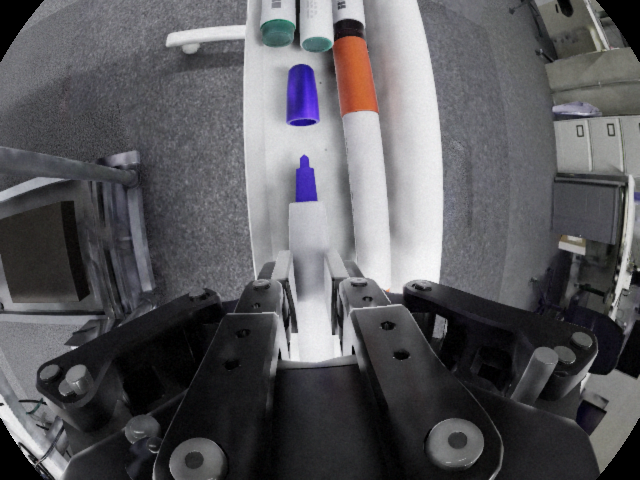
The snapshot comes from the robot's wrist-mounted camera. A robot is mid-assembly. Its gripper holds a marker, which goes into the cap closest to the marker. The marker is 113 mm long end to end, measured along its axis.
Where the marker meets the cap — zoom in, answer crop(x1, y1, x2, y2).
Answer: crop(240, 100, 370, 230)
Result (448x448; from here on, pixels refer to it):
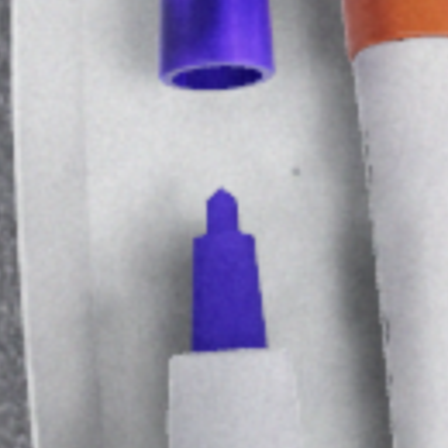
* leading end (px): [220, 186]
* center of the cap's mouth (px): [217, 78]
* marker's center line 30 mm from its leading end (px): [233, 415]
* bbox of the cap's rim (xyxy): [171, 65, 262, 89]
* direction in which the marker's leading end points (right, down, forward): [-0.06, -0.99, -0.10]
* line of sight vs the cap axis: 75 degrees
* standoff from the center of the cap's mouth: 14.7 mm
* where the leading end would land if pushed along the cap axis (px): [215, 78]
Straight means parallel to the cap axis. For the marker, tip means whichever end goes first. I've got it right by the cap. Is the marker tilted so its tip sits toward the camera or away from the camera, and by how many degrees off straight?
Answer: Tip away from the camera, 6°
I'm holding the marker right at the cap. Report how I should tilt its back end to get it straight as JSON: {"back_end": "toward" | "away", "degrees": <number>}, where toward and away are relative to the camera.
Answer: {"back_end": "away", "degrees": 6}
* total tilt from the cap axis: 6 degrees
